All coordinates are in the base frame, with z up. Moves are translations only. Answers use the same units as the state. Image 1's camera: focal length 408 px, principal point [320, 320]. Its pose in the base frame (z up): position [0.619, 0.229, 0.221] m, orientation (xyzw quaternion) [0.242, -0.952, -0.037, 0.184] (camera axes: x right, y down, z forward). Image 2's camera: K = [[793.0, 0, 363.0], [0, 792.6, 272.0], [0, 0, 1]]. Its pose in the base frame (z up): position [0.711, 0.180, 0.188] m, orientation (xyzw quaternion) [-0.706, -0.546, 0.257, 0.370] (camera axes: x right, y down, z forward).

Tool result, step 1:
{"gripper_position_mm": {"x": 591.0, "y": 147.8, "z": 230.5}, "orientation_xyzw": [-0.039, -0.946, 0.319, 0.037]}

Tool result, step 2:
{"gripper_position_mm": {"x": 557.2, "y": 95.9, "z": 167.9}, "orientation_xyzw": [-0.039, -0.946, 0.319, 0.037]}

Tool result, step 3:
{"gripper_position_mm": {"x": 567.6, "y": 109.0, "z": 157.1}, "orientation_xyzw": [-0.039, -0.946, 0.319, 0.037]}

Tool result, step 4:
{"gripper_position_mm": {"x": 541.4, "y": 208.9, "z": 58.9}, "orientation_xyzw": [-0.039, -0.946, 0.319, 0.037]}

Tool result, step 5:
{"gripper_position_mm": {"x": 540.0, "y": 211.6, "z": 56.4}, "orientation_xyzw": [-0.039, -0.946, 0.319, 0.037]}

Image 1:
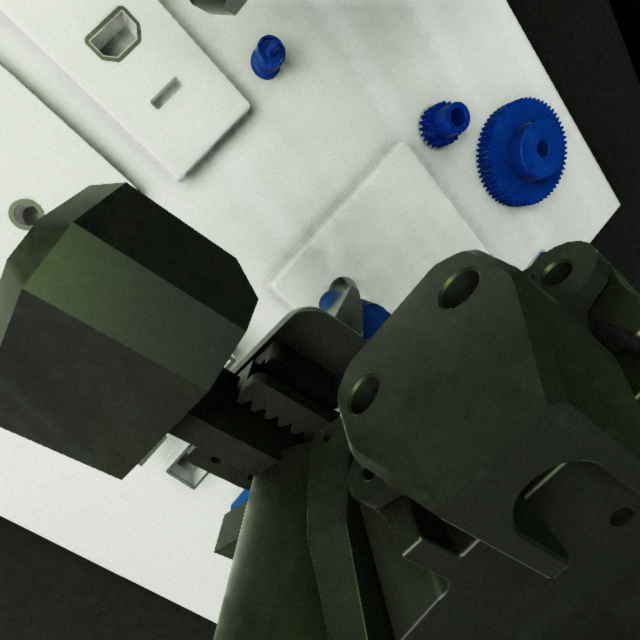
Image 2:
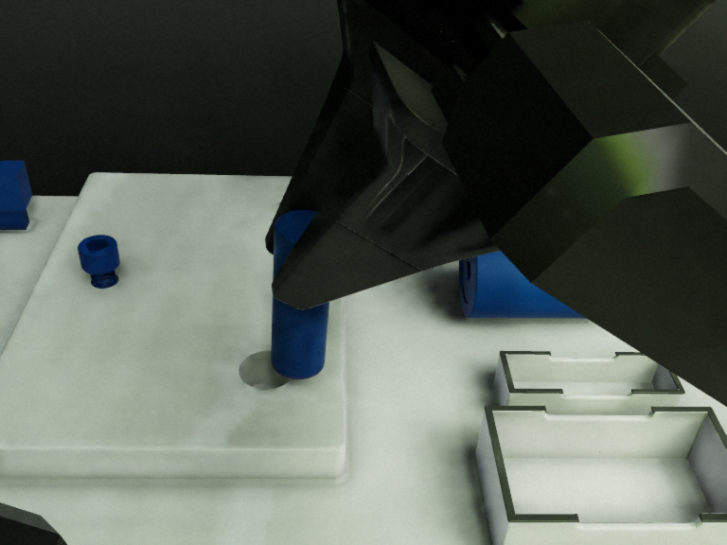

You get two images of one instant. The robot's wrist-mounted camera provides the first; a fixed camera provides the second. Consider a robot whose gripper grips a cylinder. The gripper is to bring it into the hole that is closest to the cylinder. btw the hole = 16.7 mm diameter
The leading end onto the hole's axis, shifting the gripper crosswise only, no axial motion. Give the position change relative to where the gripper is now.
{"x": -3.7, "y": -8.8, "z": 0.0}
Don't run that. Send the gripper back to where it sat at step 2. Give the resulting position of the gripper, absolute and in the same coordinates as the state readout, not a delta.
{"x": 557.2, "y": 95.9, "z": 167.9}
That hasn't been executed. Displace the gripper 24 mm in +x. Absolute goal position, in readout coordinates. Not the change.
{"x": 564.0, "y": 211.6, "z": 56.4}
